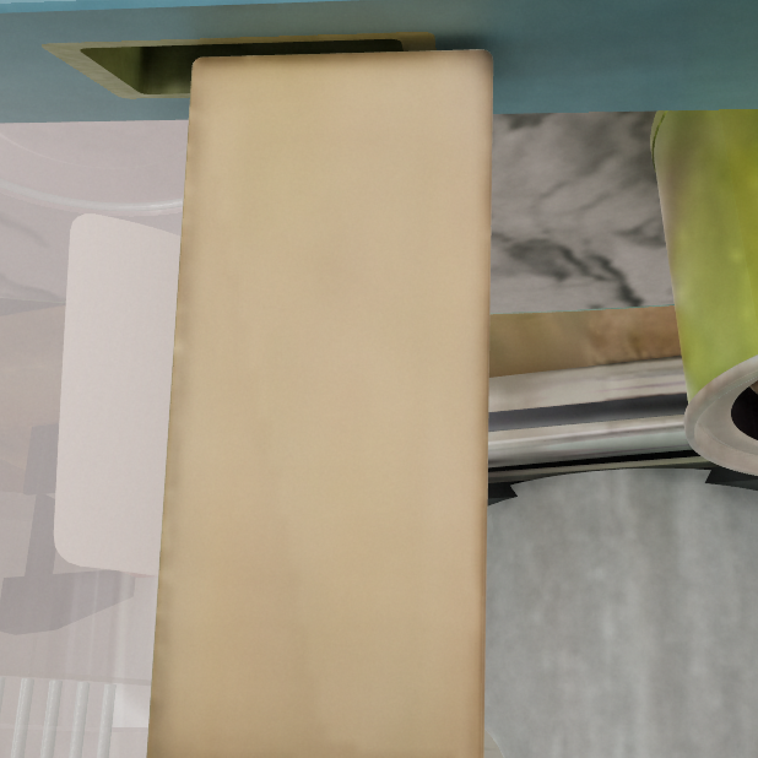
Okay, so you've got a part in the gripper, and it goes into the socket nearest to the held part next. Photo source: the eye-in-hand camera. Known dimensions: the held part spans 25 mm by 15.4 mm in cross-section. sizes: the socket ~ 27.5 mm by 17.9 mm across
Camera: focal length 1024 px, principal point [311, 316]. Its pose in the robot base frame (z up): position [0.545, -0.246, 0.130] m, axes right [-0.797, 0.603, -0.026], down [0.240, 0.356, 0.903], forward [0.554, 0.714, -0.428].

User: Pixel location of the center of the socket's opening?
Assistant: [256, 69]

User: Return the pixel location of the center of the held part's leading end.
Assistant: [349, 86]

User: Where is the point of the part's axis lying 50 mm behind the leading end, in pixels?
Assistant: [327, 673]

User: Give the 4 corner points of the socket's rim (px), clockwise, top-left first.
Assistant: [75, 48], [400, 38], [412, 88], [142, 94]

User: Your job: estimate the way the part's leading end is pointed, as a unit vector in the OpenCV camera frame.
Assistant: [0.04, -0.98, 0.17]

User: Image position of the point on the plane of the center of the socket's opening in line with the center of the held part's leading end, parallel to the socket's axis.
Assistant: [350, 64]

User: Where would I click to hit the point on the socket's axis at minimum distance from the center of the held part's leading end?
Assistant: [256, 91]

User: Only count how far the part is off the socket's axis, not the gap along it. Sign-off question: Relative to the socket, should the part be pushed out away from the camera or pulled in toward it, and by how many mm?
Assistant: Out away from the camera, 2.5 mm

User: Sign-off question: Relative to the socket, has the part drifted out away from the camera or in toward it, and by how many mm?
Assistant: In toward the camera, 2.5 mm

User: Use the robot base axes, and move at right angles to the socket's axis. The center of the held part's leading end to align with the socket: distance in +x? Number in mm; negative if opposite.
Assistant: 8.1

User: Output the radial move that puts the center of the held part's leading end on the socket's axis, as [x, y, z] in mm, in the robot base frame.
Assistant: [8.1, -3.4, -0.9]

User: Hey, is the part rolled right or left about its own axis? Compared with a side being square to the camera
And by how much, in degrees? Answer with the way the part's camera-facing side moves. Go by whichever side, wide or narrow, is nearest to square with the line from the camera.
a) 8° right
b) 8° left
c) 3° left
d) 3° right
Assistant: b

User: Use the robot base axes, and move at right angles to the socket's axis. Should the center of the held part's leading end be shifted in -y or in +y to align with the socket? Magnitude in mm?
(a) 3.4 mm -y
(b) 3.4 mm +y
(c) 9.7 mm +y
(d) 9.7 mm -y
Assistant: a

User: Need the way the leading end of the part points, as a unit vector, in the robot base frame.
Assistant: [-0.18, -0.20, -0.96]

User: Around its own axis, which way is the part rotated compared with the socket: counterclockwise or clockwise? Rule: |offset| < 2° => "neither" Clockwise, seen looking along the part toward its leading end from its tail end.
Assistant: neither

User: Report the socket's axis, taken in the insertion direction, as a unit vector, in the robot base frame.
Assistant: [-0.25, -0.35, -0.91]

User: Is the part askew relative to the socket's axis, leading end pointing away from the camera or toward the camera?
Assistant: away

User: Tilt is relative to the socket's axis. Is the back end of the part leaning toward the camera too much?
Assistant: Yes

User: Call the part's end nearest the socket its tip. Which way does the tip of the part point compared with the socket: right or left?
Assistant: Right

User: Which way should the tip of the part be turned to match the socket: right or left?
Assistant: Left
